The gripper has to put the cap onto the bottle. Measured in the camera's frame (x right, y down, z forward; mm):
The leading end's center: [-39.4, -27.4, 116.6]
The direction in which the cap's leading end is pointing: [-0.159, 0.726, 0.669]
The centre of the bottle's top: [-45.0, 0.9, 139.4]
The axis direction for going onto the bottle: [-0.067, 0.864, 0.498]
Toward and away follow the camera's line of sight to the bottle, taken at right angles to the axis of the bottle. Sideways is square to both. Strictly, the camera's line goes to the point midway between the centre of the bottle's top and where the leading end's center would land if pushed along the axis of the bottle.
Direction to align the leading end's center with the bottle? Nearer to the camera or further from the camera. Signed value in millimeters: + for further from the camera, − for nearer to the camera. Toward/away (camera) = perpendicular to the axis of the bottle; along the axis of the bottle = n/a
6.3
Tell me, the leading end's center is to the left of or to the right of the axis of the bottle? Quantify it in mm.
right, 1.3 mm
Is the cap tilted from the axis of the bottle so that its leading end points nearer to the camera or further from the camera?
further
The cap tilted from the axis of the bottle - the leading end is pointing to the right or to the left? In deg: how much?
left, 1°
